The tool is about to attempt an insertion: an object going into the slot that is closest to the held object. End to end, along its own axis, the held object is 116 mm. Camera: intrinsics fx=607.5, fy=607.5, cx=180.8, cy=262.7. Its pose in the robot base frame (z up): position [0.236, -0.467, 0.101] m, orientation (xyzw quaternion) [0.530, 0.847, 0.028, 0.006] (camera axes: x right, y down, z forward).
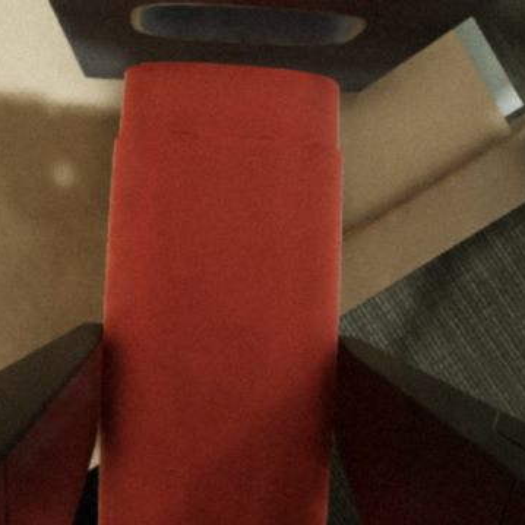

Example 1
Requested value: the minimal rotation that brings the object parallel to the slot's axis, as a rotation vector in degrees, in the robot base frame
[-5, 12, 1]
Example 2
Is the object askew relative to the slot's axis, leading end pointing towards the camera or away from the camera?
away
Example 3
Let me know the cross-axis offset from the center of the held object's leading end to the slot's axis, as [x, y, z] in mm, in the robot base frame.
[-1.3, 2.9, -5.8]
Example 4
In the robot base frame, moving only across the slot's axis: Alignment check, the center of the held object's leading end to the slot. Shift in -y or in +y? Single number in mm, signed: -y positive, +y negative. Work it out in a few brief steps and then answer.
Move right ≈ 2.6 mm, along [-0.40, 0.91, 0.10]
Move away from the camera ≈ 6.1 mm, along [-0.04, 0.09, -1.00]
y: 2.6 × 0.91 + 6.1 × 0.09 = 2.9 mm
Answer: -2.9
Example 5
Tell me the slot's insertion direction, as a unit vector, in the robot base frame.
[-0.92, -0.40, 0.00]
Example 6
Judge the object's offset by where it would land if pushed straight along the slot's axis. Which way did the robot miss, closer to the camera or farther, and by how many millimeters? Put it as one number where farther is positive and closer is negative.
-6.1 mm
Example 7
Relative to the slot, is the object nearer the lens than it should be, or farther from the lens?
Nearer
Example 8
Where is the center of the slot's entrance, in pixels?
(246, 26)
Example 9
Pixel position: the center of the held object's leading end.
(230, 87)
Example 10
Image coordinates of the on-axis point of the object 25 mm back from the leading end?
(224, 212)
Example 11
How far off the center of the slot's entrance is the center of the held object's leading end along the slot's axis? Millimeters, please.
13.6 mm
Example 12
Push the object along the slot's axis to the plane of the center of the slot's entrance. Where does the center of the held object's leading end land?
(233, 15)
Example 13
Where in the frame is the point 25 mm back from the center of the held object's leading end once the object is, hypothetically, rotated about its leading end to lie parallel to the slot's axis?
(224, 216)
